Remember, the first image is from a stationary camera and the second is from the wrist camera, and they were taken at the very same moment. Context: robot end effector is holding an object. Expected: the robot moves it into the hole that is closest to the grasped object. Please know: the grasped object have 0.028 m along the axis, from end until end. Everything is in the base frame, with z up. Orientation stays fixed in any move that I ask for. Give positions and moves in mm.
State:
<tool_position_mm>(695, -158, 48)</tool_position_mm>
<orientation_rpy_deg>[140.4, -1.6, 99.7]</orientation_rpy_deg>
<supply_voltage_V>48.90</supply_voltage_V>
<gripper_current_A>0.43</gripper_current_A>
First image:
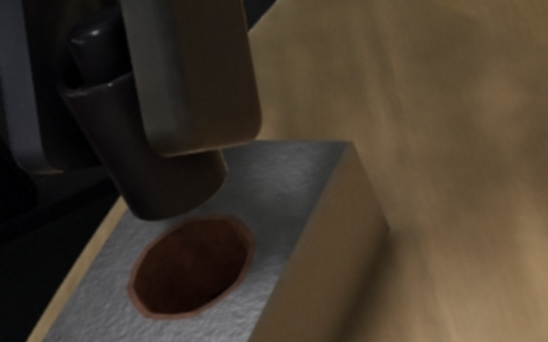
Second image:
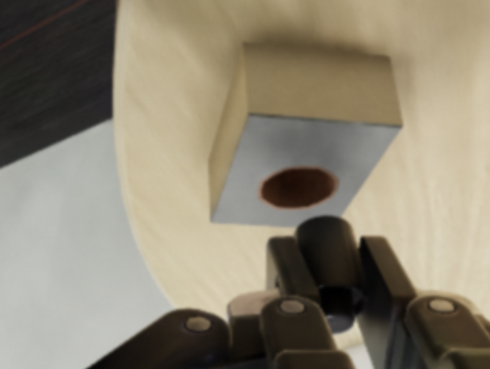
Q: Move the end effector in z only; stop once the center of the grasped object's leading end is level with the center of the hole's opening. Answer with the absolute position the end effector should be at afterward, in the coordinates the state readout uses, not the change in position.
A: (695, -158, 33)

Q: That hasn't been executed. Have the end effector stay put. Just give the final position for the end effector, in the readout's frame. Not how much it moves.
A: (695, -158, 48)
